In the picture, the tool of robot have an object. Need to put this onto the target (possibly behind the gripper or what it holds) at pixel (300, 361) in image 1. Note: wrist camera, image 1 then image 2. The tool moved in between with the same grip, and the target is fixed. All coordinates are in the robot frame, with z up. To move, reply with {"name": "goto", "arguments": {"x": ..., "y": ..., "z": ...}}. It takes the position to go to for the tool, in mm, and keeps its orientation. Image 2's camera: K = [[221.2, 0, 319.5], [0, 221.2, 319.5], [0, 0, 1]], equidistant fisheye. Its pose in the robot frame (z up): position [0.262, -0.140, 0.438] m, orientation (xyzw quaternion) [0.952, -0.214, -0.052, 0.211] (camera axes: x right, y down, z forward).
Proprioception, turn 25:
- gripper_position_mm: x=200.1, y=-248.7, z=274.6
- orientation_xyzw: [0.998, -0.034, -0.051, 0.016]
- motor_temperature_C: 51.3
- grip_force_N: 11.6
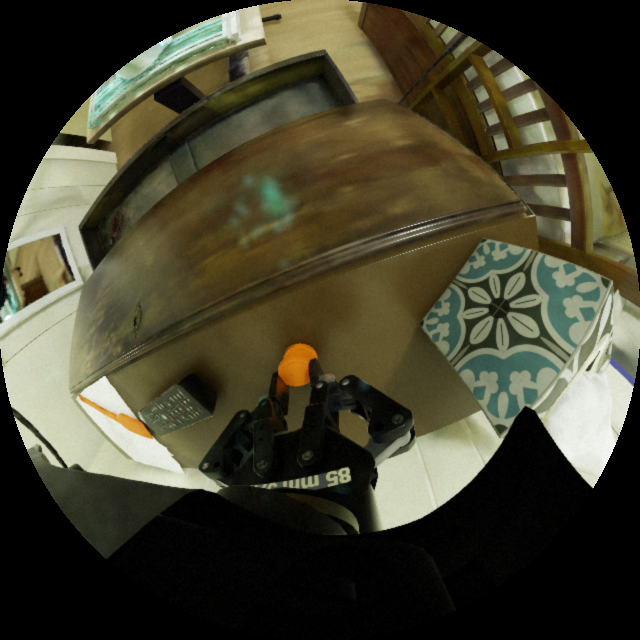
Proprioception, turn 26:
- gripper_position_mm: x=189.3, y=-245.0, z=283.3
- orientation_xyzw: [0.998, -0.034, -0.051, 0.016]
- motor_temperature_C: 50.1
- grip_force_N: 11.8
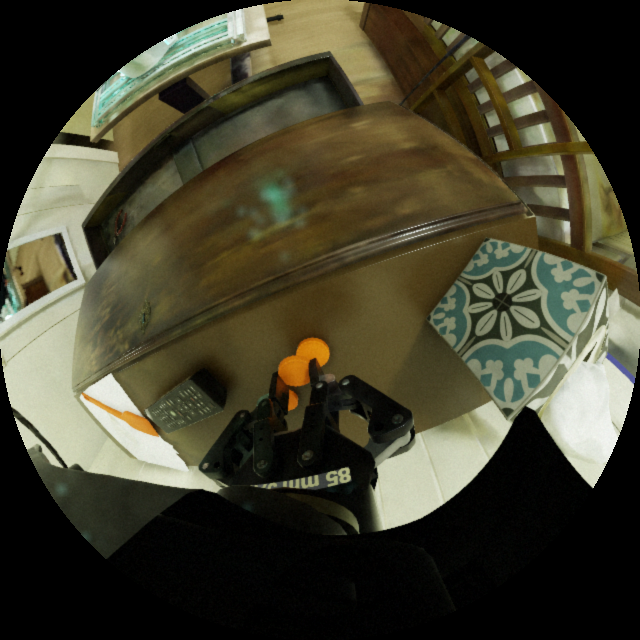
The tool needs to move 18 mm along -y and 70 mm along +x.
{"name": "goto", "arguments": {"x": 259.3, "y": -263.0, "z": 283.3}}
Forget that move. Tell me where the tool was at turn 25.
x=200.1, y=-248.7, z=274.6
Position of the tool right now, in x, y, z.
x=189.3, y=-245.0, z=283.3
